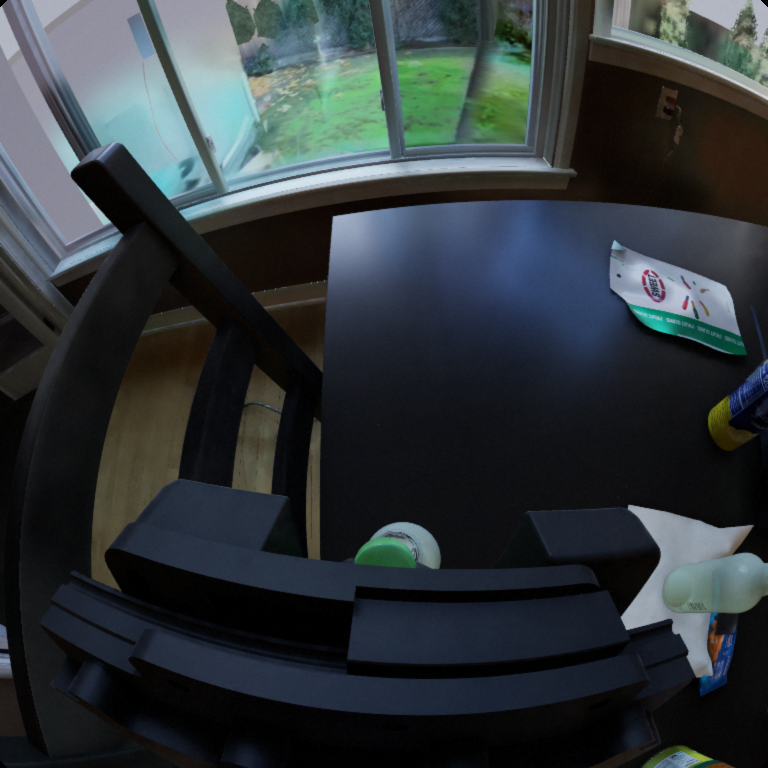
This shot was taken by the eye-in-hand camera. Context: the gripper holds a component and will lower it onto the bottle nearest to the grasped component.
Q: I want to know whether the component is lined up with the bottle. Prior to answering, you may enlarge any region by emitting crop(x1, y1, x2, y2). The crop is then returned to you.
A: crop(320, 500, 450, 630)
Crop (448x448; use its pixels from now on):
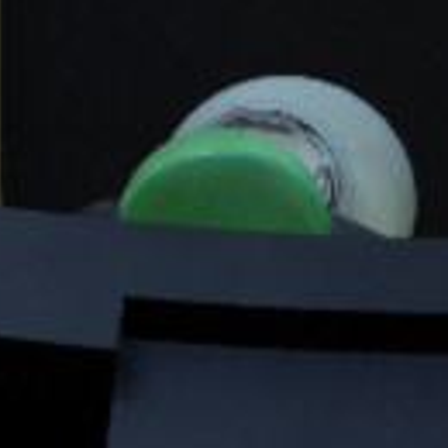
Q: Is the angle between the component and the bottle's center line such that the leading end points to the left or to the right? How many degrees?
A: Hard to tell from this view: somewhere between 27 deg left and 10 deg right. A closer look or another angle would help.
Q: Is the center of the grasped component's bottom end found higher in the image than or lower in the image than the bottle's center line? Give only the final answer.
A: Lower
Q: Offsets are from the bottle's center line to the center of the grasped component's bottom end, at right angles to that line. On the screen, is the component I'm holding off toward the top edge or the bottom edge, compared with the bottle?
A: bottom
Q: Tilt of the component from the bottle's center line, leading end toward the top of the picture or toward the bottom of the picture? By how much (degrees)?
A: Unclear from this view: somewhere between 36 deg up and 2 deg down. A closer look or another angle would help.
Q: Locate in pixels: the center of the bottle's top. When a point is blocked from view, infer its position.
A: (249, 180)
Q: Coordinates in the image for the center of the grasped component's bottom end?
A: (222, 227)
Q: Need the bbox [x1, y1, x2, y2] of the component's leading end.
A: [118, 127, 326, 323]
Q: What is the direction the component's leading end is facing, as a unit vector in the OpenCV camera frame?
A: [-0.01, 0.29, 0.96]
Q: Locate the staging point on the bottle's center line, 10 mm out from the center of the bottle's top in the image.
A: (242, 176)
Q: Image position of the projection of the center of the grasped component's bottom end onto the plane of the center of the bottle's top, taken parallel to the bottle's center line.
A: (229, 228)
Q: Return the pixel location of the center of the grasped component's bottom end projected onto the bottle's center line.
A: (243, 176)
